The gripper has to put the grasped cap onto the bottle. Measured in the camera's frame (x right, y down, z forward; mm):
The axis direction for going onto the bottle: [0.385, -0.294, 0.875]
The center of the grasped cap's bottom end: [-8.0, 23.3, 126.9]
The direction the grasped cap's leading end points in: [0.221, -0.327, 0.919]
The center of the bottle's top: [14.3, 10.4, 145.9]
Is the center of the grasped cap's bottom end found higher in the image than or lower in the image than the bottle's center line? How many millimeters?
6.1 mm lower
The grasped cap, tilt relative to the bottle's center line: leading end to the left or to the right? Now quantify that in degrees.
10° left
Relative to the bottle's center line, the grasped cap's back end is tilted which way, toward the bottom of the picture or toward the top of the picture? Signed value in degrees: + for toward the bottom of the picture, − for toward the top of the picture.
+1
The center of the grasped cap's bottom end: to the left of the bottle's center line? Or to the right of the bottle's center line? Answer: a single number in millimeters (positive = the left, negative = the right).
+12.0
